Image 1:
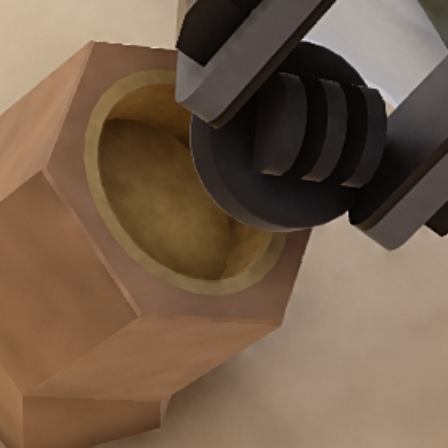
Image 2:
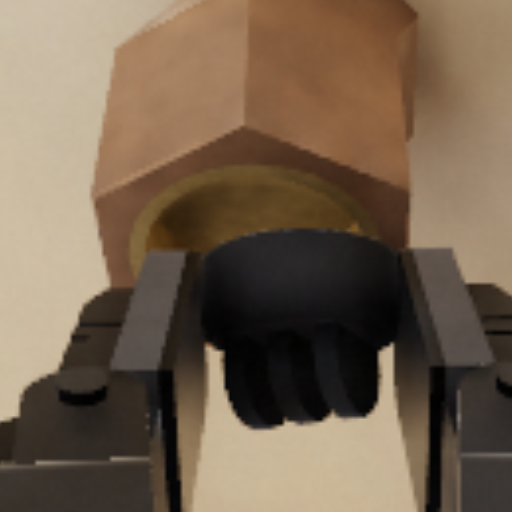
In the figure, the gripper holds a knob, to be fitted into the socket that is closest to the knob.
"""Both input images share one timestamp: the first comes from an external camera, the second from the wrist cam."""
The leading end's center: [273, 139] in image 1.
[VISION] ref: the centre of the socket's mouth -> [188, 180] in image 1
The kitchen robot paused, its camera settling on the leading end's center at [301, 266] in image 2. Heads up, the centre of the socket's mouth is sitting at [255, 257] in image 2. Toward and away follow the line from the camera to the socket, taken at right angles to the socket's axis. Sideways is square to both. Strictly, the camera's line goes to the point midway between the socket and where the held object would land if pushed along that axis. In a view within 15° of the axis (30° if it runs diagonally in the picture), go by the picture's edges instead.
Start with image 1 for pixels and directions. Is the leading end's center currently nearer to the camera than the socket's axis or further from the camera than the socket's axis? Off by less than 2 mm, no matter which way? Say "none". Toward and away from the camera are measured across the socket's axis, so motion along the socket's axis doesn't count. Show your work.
Image 1: leading end at [273, 139], socket at [188, 180]
Image 2: leading end at [301, 266], socket at [255, 257]
Let g be the gap along the axis, d the offset away from image 1's camera, and s the offset downward in image 1
s ≈ 2.3 mm
In image 1 it looks 13.4 mm out along the axis: 0.67 g + 0.74 d = 13.4
In image 2 it looks 1.0 mm out along the axis: 0.73 g - 0.63 d + 0.27 s = 1.0
Solving: g = 9.1 mm, d = 9.9 mm
=> further
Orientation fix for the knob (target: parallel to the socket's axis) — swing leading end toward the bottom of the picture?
yes
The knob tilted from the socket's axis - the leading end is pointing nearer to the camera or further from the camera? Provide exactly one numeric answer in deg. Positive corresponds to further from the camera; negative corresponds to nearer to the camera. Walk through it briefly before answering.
Leading end at [273, 139]
20 mm back along its center line: [334, 124]
If it were straight, that would be at [354, 81]
The difference has a component of 33.6 px nearer to the camera
At about 5.11 px/mm, that's 33.6 / 5.11 = 6.6 mm
Its back end leans asin(6.6 / 20) = 19° that way, so its leading end points further from the camera
=> 19
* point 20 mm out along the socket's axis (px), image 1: [266, 124]
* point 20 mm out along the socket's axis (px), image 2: [252, 370]
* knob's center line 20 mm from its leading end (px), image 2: [303, 415]
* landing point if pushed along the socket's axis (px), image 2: [300, 217]
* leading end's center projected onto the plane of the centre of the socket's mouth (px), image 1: [238, 164]
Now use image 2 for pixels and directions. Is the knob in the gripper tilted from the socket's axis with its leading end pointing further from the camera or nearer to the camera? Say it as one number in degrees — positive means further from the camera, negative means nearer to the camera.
-21
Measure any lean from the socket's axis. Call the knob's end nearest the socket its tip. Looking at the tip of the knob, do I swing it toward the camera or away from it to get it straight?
Away
